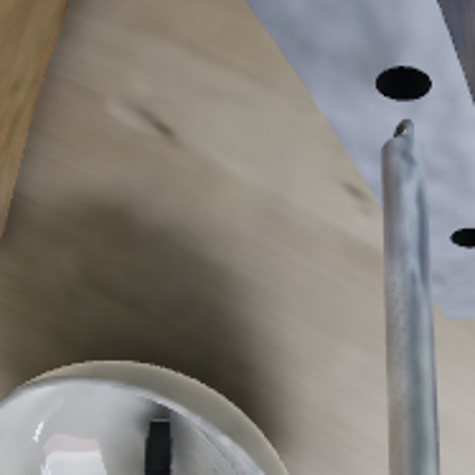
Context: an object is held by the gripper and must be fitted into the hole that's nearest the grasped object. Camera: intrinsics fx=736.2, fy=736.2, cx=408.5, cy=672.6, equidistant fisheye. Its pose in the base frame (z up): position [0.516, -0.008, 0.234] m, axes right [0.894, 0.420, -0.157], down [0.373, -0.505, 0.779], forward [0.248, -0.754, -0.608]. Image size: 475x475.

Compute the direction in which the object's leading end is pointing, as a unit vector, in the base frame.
[-0.40, 0.50, -0.77]

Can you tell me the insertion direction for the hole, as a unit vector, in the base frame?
[-0.36, 0.54, -0.76]

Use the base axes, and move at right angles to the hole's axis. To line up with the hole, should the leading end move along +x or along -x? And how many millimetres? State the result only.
0.0 mm

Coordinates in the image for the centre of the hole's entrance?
(403, 84)

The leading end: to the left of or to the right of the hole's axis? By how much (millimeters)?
0.0 mm

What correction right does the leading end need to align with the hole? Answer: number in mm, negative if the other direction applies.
0.0

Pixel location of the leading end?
(402, 122)

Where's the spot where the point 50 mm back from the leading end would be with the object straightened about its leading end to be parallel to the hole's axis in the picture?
(391, 449)

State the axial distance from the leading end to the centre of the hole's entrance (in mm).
8.3 mm

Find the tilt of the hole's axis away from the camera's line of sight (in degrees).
47°

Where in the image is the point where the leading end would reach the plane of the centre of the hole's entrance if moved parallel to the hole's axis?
(403, 83)

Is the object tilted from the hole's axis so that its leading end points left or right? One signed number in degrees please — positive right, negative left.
-3

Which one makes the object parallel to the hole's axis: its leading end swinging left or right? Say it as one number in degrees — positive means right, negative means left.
3

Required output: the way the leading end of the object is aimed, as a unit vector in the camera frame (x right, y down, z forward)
[-0.03, -1.00, -0.01]

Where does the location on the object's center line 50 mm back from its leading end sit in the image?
(414, 445)

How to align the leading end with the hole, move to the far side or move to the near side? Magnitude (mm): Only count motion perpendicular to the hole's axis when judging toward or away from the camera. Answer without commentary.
far side, 0.1 mm

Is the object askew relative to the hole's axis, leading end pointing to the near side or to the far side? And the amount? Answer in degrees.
far side, 2°

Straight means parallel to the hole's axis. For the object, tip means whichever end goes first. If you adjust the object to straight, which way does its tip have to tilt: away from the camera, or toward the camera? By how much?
Toward the camera, 2 degrees
